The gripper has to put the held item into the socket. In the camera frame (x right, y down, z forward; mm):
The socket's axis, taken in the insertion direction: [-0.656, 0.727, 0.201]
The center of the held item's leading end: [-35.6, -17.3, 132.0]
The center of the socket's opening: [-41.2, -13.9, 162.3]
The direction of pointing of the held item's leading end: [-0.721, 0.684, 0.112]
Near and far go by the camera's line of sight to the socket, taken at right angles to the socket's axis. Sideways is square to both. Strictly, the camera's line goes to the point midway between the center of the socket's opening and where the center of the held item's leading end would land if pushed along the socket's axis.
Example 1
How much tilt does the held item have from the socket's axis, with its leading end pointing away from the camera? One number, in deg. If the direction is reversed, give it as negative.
-4
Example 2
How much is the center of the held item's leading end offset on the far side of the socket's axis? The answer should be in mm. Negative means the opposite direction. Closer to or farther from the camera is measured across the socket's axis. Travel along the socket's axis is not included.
-28
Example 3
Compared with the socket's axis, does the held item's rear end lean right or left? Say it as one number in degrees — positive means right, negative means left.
6
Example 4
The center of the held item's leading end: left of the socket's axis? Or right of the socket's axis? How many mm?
6 mm left
